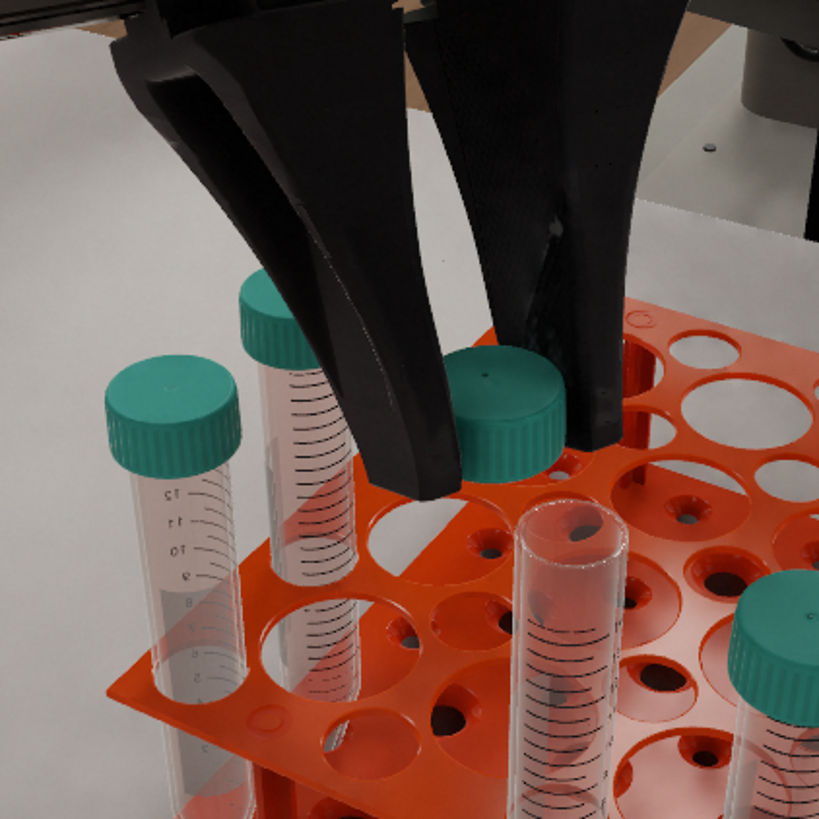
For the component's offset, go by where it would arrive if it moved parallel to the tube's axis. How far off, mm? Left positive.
12.2 mm
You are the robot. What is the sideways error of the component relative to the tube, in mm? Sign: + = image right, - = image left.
-12.2 mm
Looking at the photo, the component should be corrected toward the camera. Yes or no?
Yes
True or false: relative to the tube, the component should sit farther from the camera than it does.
False
